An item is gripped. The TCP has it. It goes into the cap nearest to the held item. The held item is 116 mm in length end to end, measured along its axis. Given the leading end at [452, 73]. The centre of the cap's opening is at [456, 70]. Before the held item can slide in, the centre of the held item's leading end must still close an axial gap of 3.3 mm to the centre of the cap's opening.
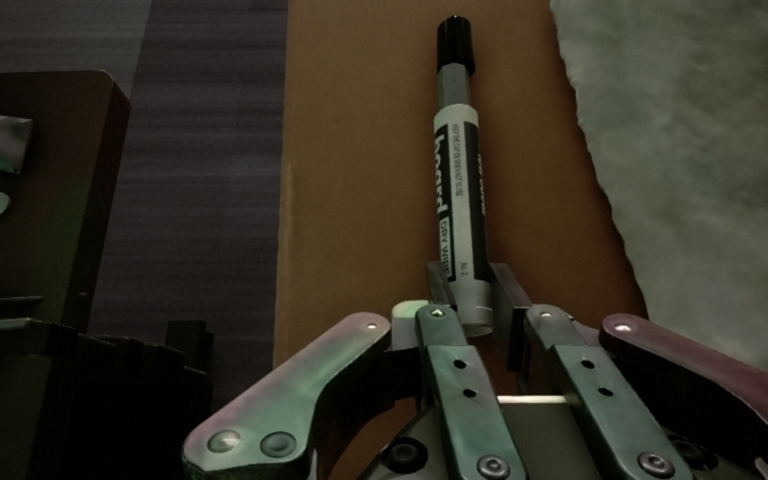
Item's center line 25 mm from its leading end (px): [455, 119]
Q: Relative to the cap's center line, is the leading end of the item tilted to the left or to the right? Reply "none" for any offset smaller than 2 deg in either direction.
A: none
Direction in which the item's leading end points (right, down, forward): [0.01, -0.91, 0.40]
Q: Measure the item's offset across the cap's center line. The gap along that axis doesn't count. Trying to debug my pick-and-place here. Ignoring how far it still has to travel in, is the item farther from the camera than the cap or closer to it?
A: Closer
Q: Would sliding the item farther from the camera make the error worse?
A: No
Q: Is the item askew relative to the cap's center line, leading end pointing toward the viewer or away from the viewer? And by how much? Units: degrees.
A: 2 deg away
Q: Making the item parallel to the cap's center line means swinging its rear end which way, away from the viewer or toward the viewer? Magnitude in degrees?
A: 2 deg away
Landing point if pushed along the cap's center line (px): [452, 67]
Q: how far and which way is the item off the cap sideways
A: 1.5 mm left
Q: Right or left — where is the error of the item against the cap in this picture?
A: Left
